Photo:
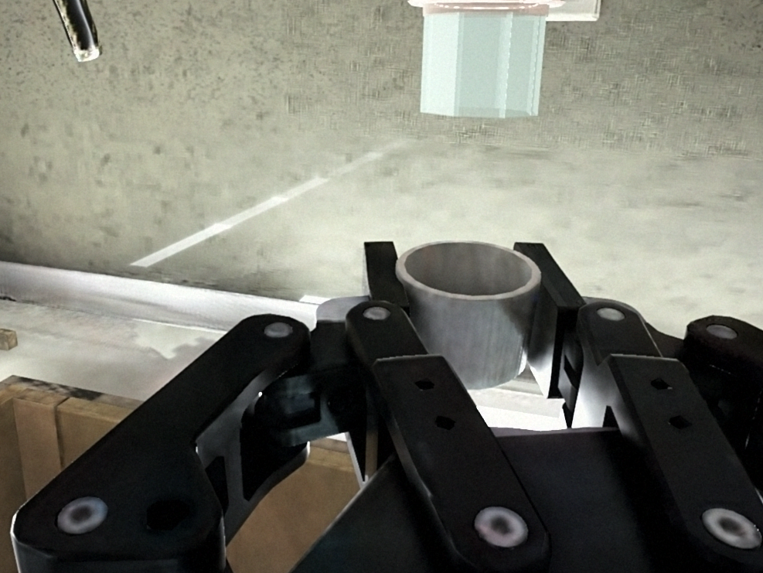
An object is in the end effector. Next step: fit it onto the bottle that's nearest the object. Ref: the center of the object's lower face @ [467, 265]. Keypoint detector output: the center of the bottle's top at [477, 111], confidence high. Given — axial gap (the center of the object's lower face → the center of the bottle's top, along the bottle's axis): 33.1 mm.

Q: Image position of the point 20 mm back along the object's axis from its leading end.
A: [460, 343]

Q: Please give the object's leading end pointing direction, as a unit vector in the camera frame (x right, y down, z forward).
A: [0.02, -0.92, -0.39]

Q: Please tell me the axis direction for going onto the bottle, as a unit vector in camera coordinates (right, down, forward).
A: [0.02, -0.96, -0.27]

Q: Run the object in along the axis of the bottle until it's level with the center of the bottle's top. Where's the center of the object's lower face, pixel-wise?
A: [477, 115]

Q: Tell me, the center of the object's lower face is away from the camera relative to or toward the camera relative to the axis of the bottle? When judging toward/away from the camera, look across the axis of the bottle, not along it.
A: Toward

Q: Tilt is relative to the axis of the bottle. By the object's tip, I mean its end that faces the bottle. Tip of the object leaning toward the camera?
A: Yes

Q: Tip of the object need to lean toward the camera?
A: No

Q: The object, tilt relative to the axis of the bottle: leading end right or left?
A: Right

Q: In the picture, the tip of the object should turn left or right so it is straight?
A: left
